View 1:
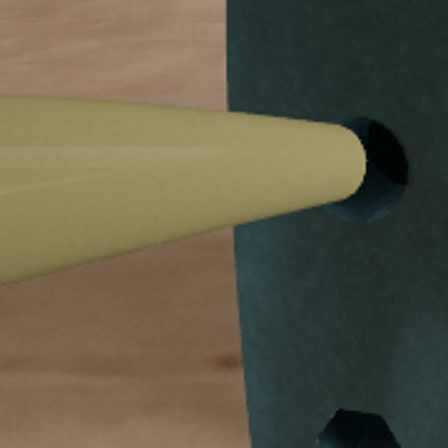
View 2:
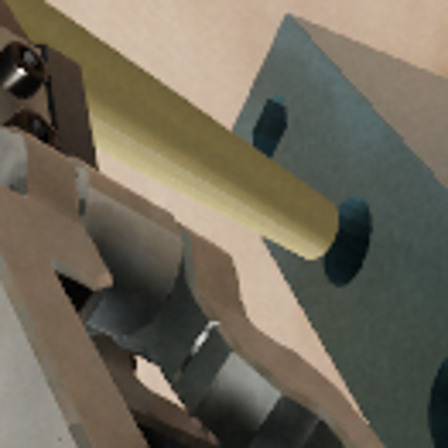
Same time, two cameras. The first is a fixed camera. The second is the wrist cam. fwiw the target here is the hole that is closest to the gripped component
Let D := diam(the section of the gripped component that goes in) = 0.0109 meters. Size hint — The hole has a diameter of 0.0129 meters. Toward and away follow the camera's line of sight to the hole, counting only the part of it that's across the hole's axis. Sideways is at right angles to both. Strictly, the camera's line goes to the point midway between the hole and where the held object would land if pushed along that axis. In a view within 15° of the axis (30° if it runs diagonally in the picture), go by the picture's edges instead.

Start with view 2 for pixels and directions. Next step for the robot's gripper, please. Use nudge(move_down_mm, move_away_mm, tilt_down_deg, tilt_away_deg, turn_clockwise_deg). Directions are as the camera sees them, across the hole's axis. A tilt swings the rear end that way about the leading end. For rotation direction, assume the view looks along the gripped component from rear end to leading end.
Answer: nudge(0.0, 1.9, 8, 11, 0)
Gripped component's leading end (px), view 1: [332, 162]
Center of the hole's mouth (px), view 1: [355, 169]
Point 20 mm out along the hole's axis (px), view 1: [286, 205]
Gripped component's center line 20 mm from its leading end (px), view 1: [212, 170]
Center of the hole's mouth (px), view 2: [346, 240]
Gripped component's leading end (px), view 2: [317, 229]
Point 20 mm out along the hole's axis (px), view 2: [228, 195]
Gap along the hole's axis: 6.1 mm
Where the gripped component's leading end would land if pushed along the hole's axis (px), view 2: [353, 243]
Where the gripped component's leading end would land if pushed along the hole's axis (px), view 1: [350, 154]
